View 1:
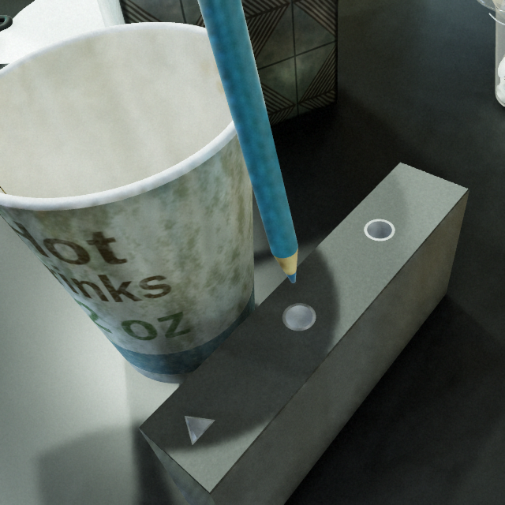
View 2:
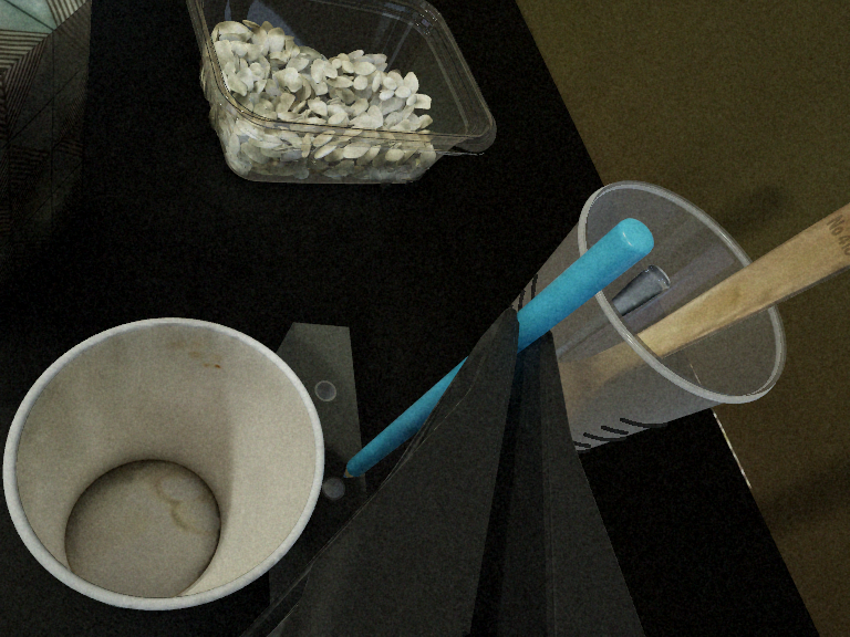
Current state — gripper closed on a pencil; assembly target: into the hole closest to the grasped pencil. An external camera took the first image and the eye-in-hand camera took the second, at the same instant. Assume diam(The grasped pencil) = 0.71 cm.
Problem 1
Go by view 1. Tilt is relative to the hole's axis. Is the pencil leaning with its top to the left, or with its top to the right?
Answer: Top to the left
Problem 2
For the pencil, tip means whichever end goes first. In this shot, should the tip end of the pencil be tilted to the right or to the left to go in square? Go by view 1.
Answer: It should be tilted to the left.
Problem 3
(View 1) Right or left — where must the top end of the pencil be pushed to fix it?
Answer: It must be pushed to the right.
